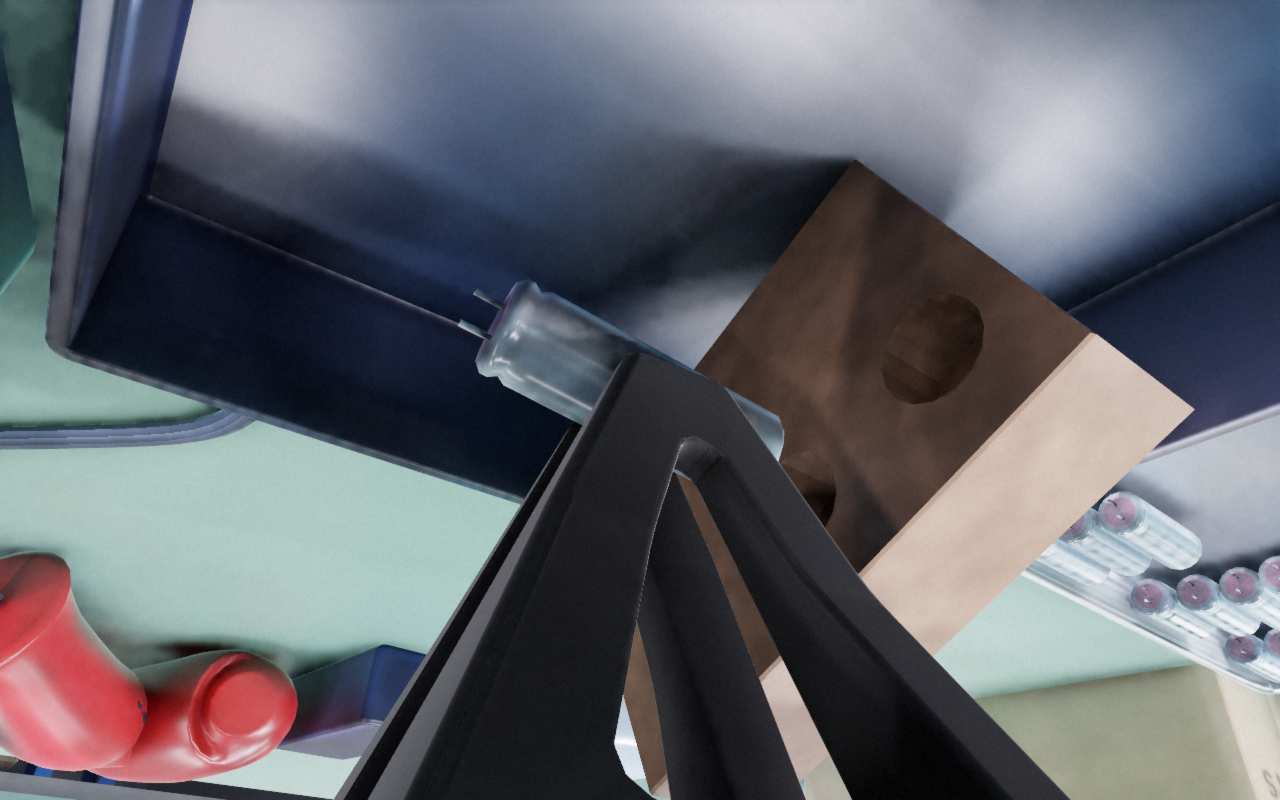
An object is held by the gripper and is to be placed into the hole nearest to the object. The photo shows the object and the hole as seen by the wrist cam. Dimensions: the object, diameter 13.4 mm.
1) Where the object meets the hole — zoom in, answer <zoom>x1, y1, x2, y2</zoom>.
<zoom>530, 140, 1170, 780</zoom>
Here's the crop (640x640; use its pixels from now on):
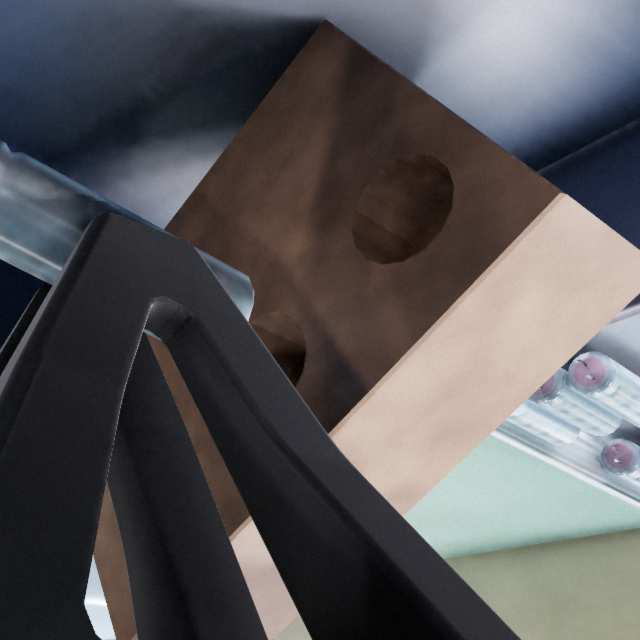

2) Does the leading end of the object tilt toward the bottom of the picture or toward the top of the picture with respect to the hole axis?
Down

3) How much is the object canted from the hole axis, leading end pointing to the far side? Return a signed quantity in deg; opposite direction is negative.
-14

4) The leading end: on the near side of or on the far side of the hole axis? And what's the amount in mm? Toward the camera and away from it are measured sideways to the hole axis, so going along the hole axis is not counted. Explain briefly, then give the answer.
Leading end at (227, 320), hole at (263, 362)
Gap along the axis ≈ 16.6 mm
Pushed straight in, it lands at (308, 356)
Its miss has a component of 38.1 px to the near side
Scale that way ≈ 4.56 px/mm
Offset = 38.1 / 4.56 = 8.4 mm
Final answer: 8.4 mm to the near side

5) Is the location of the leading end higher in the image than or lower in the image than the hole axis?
Higher

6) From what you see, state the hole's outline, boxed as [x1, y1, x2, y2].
[225, 311, 306, 415]

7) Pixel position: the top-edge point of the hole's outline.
(285, 312)

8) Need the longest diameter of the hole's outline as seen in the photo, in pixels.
108

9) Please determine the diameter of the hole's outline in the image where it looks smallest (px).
74

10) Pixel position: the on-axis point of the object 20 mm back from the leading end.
(105, 255)

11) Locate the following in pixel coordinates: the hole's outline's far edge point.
(231, 348)

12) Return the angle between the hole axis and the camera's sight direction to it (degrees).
48

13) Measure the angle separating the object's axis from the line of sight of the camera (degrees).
66

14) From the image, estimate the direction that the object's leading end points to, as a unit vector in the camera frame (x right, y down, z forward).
[0.85, 0.45, 0.26]

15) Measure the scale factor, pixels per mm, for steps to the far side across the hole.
4.3

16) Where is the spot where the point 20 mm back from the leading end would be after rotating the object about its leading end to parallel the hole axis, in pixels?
(114, 268)
